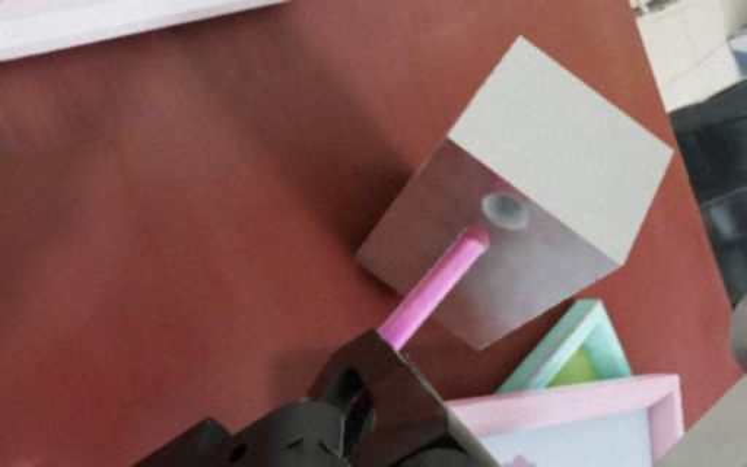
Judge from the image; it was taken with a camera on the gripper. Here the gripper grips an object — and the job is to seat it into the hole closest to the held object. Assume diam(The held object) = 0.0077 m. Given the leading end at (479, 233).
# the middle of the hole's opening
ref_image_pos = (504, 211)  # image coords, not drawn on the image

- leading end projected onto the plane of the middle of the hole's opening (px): (492, 212)

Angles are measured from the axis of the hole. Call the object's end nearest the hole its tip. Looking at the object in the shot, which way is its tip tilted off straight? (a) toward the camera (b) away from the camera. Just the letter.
a
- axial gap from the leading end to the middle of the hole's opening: 8 mm
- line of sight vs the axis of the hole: 52 deg
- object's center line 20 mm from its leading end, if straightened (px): (446, 287)
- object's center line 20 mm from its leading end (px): (434, 286)

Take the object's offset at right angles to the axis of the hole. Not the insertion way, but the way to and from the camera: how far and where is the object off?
3 mm too far from the camera

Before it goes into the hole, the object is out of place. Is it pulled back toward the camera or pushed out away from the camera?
Pushed out

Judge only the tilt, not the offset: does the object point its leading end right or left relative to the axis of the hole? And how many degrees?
8 deg right

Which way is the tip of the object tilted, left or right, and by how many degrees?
Right, 8 degrees
